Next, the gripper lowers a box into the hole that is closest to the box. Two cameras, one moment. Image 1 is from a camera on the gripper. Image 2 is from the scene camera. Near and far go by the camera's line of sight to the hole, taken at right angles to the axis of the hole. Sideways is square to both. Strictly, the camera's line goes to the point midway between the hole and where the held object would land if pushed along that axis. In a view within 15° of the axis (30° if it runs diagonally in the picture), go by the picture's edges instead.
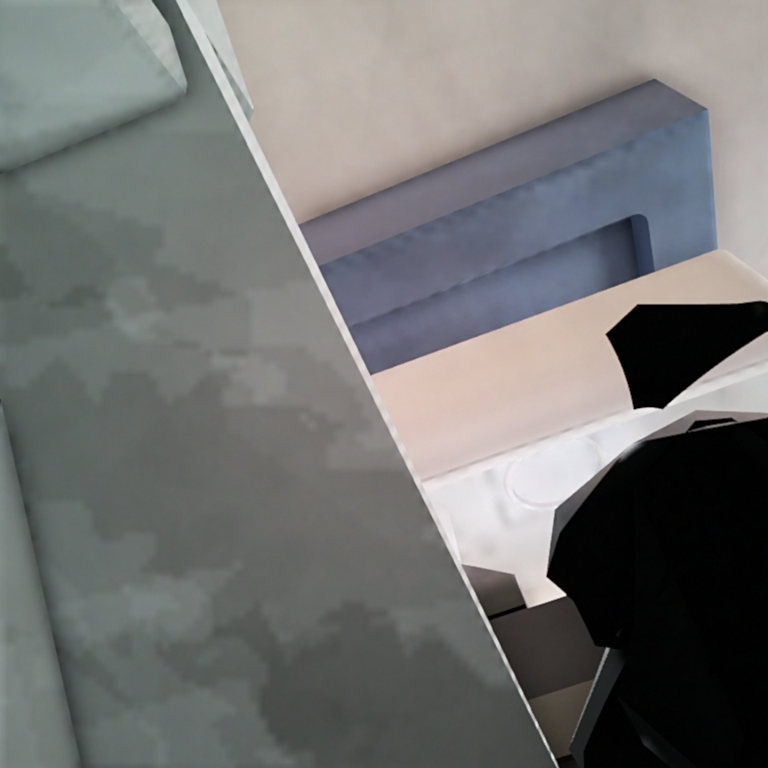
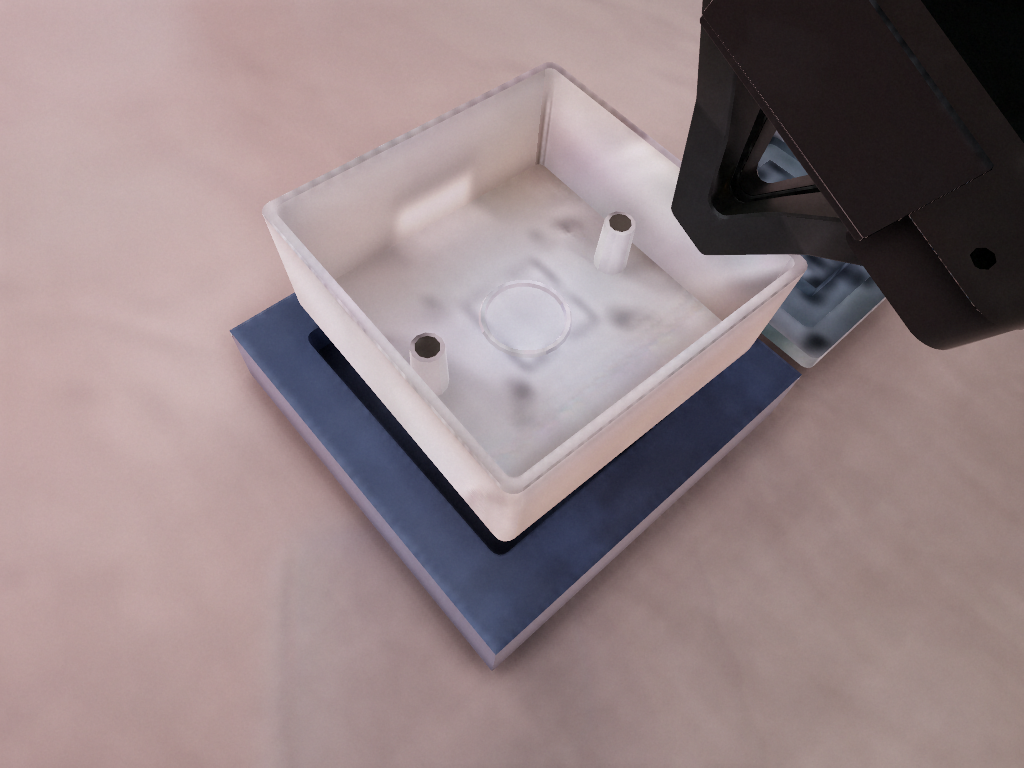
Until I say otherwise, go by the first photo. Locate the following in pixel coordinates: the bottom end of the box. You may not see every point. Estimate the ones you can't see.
(551, 465)
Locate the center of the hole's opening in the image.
(506, 416)
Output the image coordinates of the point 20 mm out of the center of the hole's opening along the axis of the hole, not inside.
(529, 468)
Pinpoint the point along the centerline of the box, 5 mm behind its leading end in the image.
(559, 481)
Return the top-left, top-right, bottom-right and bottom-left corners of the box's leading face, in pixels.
(309, 395), (728, 242), (735, 519), (428, 621)
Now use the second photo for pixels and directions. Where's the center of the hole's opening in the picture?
(513, 353)
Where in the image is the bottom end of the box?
(524, 322)
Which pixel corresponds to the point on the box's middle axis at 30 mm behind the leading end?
(534, 244)
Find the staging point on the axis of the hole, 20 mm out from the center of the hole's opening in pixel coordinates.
(517, 314)
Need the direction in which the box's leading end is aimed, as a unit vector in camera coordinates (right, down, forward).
[-0.05, 0.50, 0.87]
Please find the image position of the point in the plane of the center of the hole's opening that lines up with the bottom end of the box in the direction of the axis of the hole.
(517, 377)
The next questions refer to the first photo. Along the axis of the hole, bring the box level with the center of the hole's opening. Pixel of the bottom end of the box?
(516, 391)
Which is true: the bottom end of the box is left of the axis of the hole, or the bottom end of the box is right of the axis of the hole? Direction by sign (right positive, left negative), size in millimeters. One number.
5.0
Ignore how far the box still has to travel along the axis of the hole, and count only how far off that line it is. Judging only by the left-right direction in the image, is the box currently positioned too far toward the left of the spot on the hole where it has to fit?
No
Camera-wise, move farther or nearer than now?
Farther
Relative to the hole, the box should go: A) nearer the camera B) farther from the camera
B
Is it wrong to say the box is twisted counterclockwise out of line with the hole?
Yes
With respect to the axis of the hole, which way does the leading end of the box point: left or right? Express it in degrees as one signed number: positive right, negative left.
0
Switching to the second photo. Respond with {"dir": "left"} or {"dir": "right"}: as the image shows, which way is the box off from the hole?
{"dir": "right"}
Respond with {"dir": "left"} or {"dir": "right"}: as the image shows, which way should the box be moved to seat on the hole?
{"dir": "left"}
